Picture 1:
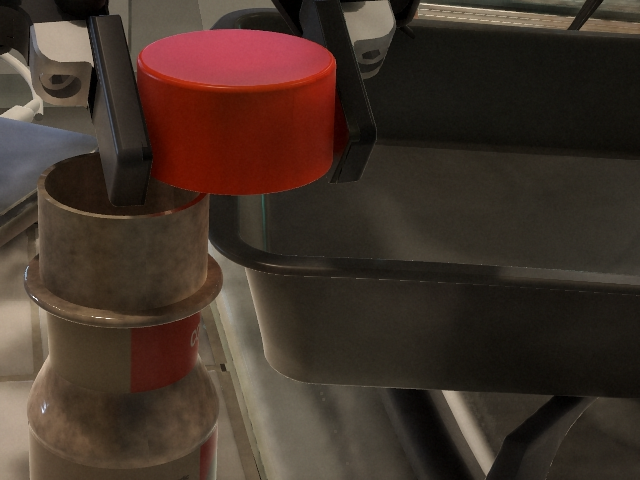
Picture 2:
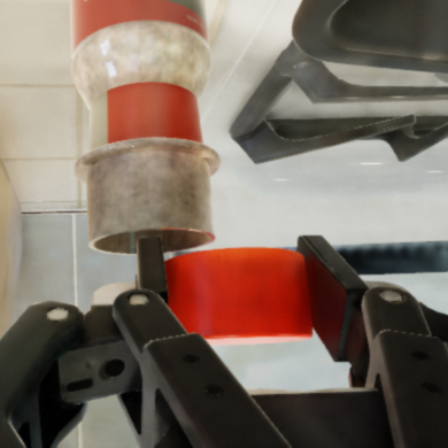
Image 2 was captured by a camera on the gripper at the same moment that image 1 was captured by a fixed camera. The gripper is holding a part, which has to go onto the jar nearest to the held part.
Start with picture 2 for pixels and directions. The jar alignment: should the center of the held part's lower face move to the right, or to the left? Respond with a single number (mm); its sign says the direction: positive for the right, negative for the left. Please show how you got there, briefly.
Leading end at [230, 262], jar at [151, 242]
Gap along the axis ≈ 6.1 mm
Pushed straight on, it lands at [228, 242]
Its miss has a component of 76.8 px to the right
Scale that way ≈ 3.34 px/mm
Offset = 76.8 / 3.34 = 23.0 mm
So: -23.0
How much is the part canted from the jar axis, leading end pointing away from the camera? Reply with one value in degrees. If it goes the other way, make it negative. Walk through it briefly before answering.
If it were straight, the part would be seen about 81° from end-on
It's seen about 79° from end-on
Its back end leans 81 - 79 = 2° nearer to the camera, so its leading end points further from the camera
So: 2
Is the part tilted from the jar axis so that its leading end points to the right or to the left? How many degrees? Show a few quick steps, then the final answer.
Leading end at [230, 262]
20 mm back along its center line: [236, 329]
If it were straight, that would be at [237, 329]
The difference has a component of 1.1 px to the left
At about 3.45 px/mm, that's 1.1 / 3.45 = 0.3 mm
Its back end leans asin(0.3 / 20) = 1° that way, so its leading end points to the right
So: right, 1°
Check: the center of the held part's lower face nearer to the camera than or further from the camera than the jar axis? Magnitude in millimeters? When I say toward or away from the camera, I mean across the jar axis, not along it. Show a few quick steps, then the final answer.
Picture 2: leading end at [230, 262], jar at [151, 242]
Picture 1: leading end at [236, 158], jar at [124, 182]
Let g be the gap along the axis, d the offset away from picture 2's camera, and s the offset to the right in picture 2
s ≈ 23.0 mm
In picture 2 it looks 7.3 mm out along the axis: 0.98 g + 0.2 d - 0.01 s = 7.3
In picture 1 it looks 5.5 mm out along the axis: 0.92 g - 0.38 d + 0.12 s = 5.5
Solving: g = 6.1 mm, d = 7.6 mm
So: further, 7.6 mm
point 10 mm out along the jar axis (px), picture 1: [124, 140]
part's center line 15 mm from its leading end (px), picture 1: [236, 93]
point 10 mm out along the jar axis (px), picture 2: [153, 276]
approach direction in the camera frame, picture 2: [-0.05, -0.97, 0.25]
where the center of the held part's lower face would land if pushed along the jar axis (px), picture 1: [235, 184]
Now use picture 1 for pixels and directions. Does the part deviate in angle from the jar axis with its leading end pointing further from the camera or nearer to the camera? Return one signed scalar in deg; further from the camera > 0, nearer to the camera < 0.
-1
